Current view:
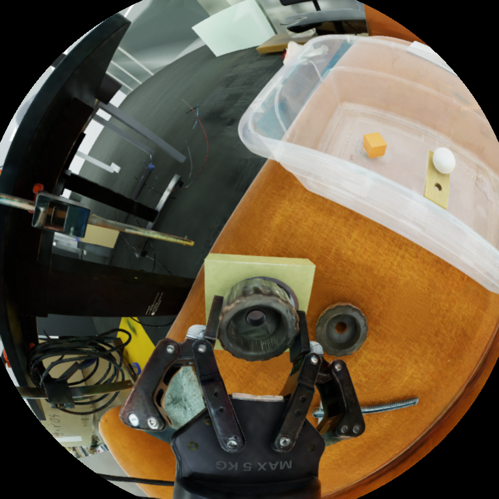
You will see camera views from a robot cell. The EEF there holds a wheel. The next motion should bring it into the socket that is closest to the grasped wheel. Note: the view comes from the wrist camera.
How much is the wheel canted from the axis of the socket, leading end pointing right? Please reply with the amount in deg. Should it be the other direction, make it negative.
-1
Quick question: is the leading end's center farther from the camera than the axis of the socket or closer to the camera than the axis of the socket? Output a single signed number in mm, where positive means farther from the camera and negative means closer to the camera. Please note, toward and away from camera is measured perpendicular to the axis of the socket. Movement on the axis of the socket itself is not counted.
-9
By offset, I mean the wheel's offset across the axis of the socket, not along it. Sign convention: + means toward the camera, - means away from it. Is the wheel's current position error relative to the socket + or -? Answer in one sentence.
The error is +.
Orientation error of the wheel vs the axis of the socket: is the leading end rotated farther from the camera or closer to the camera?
farther
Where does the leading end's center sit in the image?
(255, 312)
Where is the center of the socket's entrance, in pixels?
(260, 313)
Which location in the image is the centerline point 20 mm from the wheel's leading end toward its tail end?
(257, 324)
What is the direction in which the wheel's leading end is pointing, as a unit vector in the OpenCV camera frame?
[-0.03, -0.16, 0.99]
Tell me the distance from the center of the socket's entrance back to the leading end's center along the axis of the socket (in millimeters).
12
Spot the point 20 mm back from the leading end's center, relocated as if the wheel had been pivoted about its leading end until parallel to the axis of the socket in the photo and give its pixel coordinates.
(256, 326)
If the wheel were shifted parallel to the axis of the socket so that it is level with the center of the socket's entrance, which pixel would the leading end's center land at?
(254, 305)
